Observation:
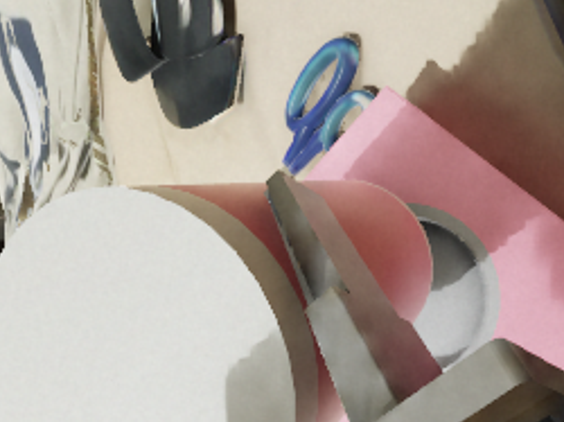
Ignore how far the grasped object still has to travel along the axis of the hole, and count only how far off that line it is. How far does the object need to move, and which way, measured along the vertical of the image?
6.6 mm toward the bottom

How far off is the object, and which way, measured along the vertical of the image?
6.6 mm toward the top

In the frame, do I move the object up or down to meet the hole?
down

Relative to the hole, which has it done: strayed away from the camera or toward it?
away

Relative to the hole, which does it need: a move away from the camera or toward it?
toward

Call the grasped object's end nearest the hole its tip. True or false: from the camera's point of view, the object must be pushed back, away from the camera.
False

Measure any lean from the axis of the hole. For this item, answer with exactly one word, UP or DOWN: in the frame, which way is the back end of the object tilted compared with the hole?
DOWN

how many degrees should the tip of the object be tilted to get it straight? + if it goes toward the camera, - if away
+5°

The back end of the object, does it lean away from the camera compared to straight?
No
